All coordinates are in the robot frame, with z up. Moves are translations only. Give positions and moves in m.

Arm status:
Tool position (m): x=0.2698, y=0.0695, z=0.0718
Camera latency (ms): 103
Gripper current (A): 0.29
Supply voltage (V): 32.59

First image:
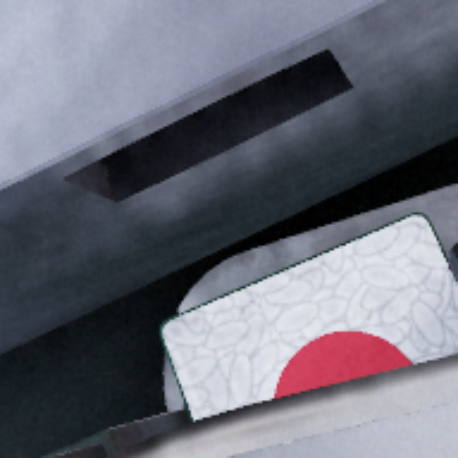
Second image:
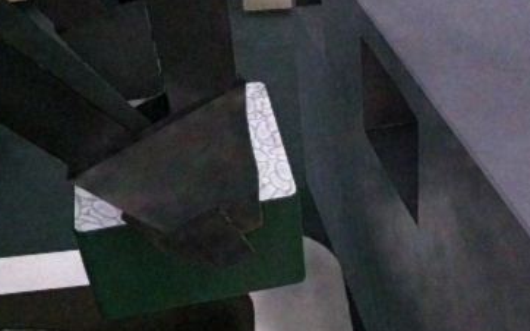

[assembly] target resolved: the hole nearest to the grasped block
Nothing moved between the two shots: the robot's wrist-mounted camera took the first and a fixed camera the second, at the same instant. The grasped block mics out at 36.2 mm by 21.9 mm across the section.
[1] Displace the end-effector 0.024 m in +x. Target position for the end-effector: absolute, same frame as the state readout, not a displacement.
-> x=0.2938, y=0.0695, z=0.0718
